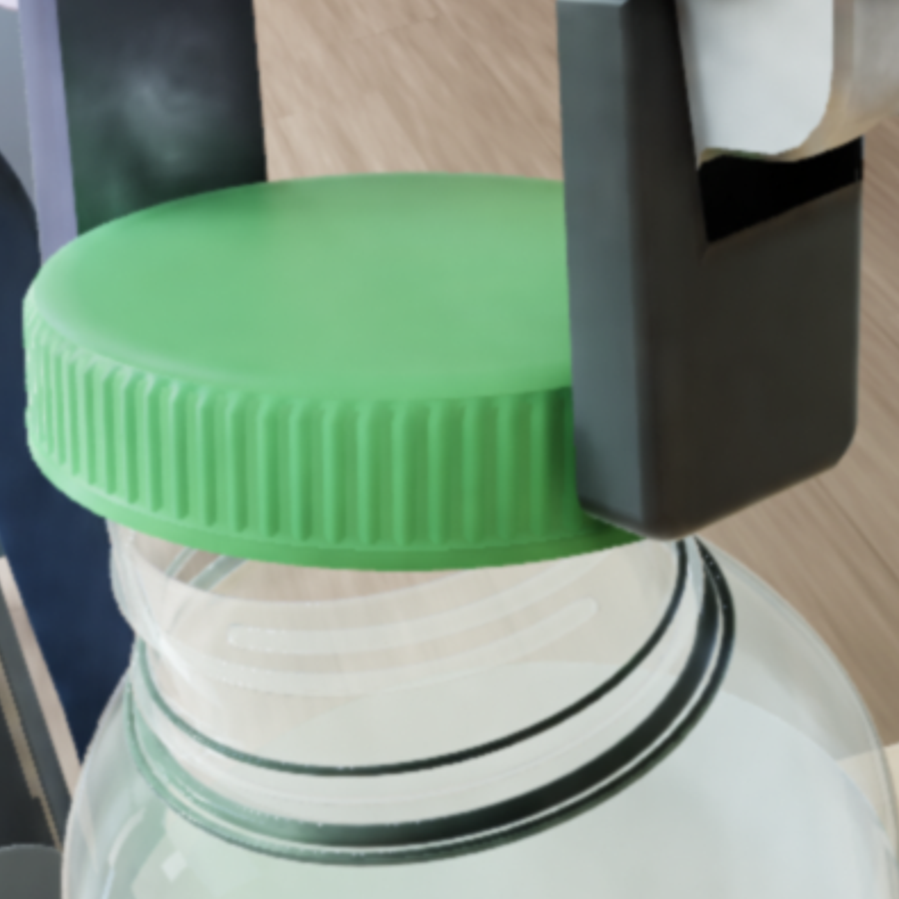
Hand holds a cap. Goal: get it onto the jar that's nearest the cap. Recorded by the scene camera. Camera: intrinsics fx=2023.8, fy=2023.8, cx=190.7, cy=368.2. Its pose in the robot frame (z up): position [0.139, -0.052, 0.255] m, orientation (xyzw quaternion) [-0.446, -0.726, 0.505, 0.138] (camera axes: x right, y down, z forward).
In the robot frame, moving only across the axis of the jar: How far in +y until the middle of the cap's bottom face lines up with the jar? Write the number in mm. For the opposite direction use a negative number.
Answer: -9.1
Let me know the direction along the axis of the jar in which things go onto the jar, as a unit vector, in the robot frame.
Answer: [0.00, 0.00, -1.00]
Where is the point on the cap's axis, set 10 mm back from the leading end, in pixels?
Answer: [398, 288]
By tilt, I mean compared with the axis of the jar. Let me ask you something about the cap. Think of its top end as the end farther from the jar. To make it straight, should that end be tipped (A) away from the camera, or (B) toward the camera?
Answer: B
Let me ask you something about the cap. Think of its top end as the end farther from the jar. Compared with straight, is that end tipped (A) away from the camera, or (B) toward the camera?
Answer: A
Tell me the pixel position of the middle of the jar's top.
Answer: [368, 442]
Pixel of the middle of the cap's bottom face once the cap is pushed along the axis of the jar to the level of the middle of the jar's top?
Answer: [421, 497]
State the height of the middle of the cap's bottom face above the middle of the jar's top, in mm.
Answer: 8.7 mm
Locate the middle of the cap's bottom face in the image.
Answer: [399, 407]
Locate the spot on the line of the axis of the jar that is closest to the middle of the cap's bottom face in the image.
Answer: [346, 356]
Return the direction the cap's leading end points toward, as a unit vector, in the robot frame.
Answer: [0.23, -0.09, -0.97]
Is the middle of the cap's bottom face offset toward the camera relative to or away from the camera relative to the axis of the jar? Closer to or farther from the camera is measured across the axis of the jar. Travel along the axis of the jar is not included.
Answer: toward
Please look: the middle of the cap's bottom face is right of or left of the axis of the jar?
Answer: right
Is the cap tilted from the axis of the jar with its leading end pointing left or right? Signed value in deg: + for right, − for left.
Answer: -12
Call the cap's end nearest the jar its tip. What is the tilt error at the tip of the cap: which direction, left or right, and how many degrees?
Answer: Left, 12°
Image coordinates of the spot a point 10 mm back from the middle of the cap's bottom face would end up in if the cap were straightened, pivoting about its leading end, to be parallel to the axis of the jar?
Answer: [373, 298]
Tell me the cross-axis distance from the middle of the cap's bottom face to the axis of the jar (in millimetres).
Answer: 11.2 mm
